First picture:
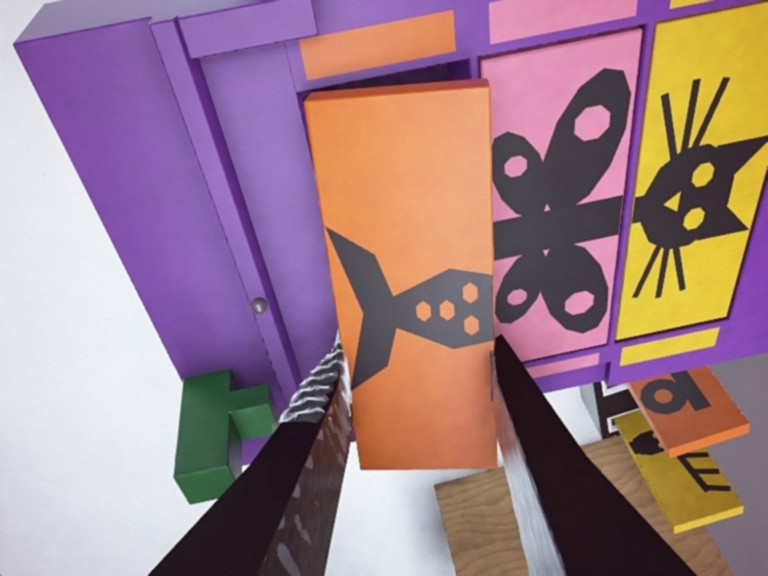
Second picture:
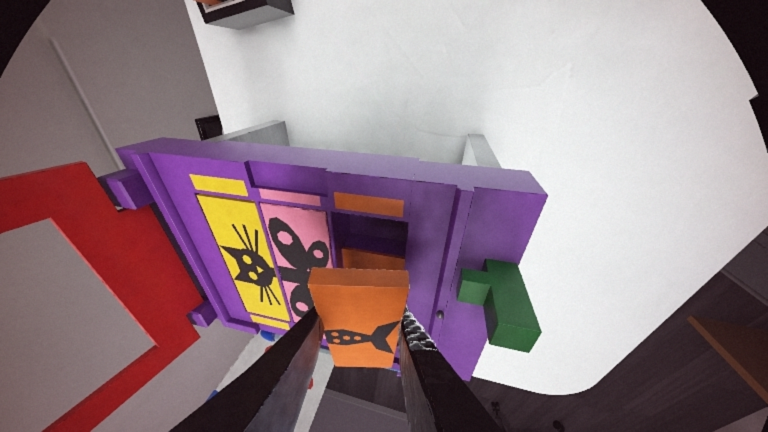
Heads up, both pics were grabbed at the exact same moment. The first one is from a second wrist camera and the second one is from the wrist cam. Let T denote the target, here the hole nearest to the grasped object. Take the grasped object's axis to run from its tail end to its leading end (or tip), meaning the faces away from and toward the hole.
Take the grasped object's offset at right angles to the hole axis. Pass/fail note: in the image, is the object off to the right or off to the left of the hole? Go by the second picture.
Off to the right

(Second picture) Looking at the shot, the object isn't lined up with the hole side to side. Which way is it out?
Right

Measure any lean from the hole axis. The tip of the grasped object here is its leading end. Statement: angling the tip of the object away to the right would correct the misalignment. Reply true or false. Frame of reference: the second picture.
true

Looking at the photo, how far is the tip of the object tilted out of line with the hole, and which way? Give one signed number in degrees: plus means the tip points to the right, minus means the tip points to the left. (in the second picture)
-15°

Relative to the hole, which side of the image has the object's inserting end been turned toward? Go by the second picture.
Left

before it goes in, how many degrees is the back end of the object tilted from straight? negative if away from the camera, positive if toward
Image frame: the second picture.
-9°

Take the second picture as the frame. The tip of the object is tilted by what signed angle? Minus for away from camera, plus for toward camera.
+9°

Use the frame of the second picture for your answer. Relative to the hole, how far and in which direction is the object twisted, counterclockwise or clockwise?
It's twisted 3° clockwise.

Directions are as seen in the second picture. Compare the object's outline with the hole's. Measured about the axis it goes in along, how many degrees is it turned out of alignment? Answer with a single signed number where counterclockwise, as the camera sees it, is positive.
-3 degrees

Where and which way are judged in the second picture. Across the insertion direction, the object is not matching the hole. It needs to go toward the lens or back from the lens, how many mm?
Toward the lens, 2.6 mm.

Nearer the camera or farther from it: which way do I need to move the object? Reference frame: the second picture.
Nearer the camera.
